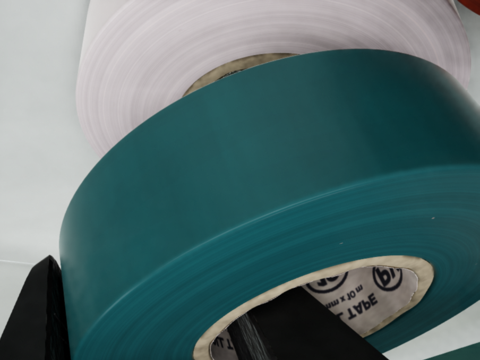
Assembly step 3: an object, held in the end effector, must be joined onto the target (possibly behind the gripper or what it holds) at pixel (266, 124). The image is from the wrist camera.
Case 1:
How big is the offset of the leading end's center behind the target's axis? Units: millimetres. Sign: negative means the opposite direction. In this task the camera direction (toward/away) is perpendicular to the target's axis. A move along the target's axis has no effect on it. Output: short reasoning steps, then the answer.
Leading end at (271, 222), target at (266, 124)
Gap along the axis ≈ 24.5 mm
Pushed straight on, it lands at (261, 112)
Its miss has a component of 12.8 px toward the viewer
Scale that way ≈ 3.23 px/mm
Offset = 12.8 / 3.23 = 4.0 mm
Answer: -4.0
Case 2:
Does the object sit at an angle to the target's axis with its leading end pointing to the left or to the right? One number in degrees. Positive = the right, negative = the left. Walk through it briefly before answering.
Leading end at (271, 222)
10 mm back along its center line: (292, 273)
If it were straight, that would be at (277, 277)
The difference has a component of 16.3 px to the right
At about 6.3 px/mm, that's 16.3 / 6.3 = 2.6 mm
Its tail end leans asin(2.6 / 10) = 15° that way, so its leading end points to the left
Answer: -15
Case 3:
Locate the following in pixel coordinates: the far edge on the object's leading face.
(281, 299)
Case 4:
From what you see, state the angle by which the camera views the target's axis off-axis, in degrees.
51°
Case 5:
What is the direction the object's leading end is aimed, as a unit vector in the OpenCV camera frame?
[-0.26, -0.78, 0.56]
